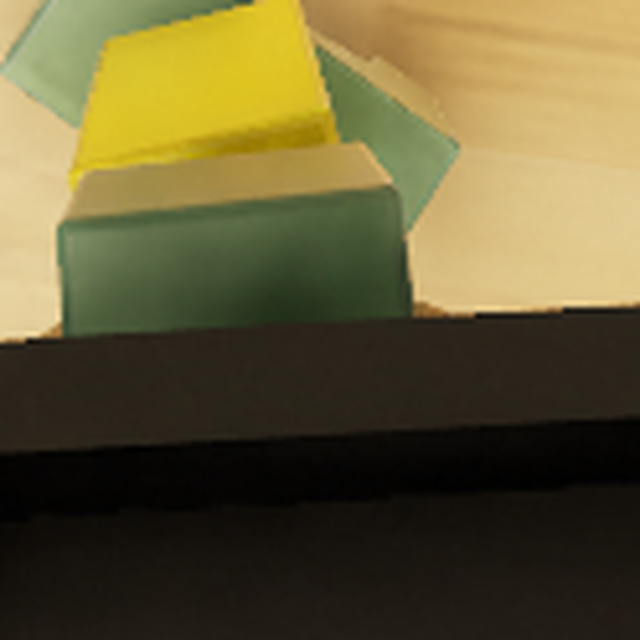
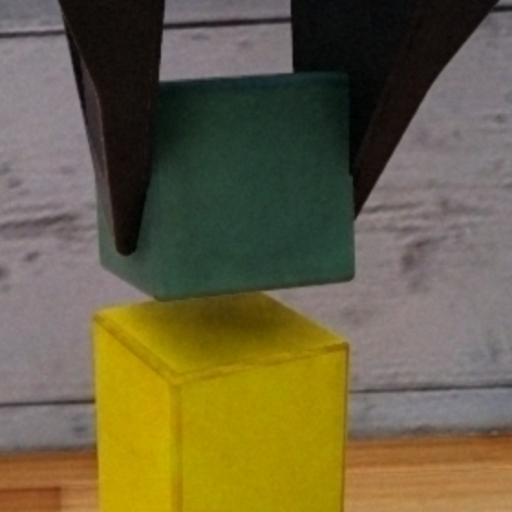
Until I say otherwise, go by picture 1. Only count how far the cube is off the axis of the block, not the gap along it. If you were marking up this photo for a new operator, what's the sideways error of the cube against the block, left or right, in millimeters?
Right, 1 mm
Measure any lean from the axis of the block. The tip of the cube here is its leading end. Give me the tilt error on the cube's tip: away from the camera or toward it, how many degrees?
Away from the camera, 9°
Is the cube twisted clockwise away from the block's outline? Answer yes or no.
Yes
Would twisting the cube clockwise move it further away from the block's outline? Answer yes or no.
Yes
